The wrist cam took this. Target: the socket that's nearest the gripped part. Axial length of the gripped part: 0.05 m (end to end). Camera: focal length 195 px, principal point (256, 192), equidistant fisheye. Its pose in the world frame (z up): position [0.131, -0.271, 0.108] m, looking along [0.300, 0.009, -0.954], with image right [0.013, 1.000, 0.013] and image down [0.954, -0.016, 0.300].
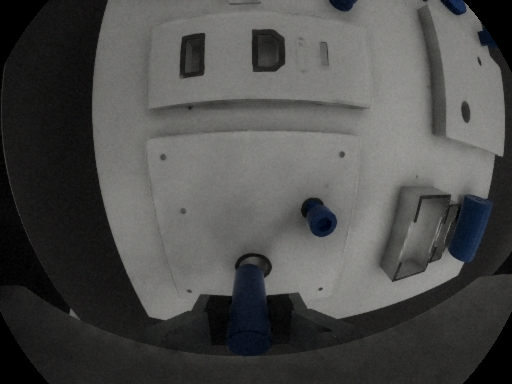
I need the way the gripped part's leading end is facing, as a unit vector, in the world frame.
[0.18, -0.02, -0.98]
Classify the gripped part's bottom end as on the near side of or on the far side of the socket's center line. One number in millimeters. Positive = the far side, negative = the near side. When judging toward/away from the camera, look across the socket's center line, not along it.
-1
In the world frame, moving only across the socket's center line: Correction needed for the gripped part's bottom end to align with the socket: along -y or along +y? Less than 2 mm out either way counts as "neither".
+y
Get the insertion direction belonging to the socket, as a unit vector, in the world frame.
[0.00, 0.00, -1.00]
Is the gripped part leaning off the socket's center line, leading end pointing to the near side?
no
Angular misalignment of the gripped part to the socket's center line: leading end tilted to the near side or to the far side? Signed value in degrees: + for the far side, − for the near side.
11
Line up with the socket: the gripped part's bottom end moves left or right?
right
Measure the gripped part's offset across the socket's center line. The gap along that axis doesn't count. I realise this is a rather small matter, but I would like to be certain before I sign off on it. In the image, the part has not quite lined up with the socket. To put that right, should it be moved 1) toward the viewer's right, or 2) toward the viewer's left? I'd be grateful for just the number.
1
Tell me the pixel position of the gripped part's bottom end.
(249, 275)
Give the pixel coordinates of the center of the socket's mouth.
(253, 268)
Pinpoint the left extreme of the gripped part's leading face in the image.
(234, 275)
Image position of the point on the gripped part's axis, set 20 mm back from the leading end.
(249, 297)
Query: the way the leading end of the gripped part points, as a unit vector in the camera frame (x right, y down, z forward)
[-0.03, -0.12, 0.99]
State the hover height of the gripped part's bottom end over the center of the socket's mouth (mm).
8
